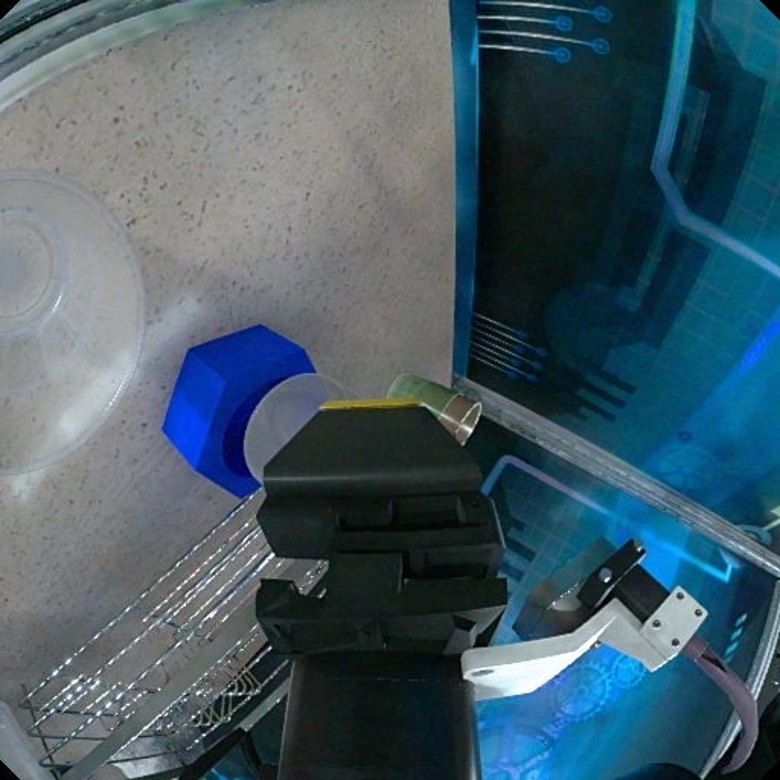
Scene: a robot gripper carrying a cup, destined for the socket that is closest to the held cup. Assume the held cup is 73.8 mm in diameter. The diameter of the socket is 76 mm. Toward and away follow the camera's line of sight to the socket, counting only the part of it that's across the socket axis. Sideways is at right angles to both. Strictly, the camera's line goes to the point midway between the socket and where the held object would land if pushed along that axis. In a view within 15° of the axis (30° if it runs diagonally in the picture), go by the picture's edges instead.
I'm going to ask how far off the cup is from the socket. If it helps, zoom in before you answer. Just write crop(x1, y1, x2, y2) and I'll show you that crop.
crop(80, 280, 390, 590)
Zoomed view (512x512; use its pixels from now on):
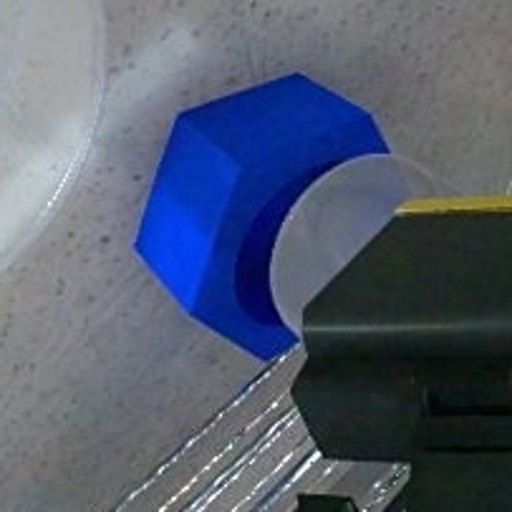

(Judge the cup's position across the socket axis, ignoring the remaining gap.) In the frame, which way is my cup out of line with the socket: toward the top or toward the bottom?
top

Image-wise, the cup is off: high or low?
High

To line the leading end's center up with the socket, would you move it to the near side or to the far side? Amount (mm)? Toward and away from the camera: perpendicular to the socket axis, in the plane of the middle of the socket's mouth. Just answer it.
16.4 mm to the far side

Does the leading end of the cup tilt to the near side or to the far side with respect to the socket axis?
far side

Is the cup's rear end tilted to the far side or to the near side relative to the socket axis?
near side
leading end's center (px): [365, 254]
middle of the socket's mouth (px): [313, 247]
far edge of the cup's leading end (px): [419, 297]
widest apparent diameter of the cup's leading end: 210 px
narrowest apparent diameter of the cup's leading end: 155 px
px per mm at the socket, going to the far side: 1.5
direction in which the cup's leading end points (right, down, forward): [-0.70, -0.33, 0.63]
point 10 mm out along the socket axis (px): [329, 260]
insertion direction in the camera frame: [-0.80, -0.44, 0.41]
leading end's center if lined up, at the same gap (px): [367, 290]
